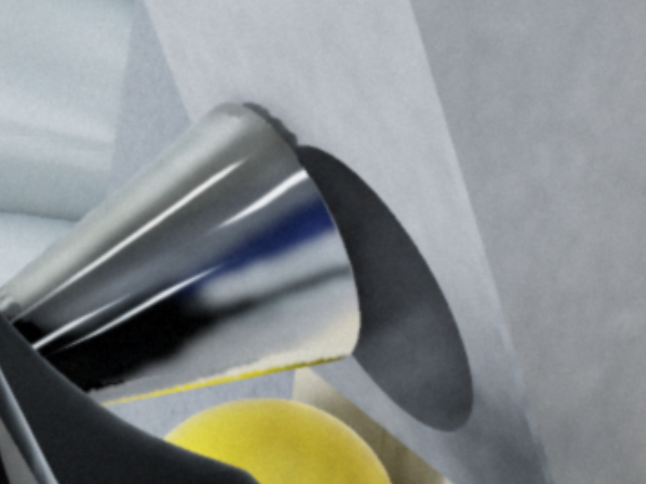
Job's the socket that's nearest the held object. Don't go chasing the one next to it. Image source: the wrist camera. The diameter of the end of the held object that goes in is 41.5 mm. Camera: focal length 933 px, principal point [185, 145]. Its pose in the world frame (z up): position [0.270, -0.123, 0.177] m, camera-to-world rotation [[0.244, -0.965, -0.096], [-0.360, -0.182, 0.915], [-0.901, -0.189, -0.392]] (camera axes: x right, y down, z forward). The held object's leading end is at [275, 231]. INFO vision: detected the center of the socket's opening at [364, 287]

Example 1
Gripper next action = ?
Swing the held object's tail end 4° farther from the camera, pivoting on its leading end. Shift the held object 12.9 mm down in the image and 12.1 mm closer to the camera. Then slide it straight in.
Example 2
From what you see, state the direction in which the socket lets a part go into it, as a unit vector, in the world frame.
[0.60, 0.00, -0.80]
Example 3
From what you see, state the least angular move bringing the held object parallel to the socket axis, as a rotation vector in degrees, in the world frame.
[-2, -3, -1]
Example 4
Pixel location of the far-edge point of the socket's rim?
[319, 304]
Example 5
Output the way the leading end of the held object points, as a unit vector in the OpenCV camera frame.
[0.87, -0.38, 0.31]
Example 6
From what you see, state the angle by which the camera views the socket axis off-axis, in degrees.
70°
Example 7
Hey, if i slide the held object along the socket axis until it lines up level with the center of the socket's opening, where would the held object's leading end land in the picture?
[294, 221]
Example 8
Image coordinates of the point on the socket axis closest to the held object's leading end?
[344, 299]
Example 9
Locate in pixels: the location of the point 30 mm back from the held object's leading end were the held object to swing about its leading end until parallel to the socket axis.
[95, 326]
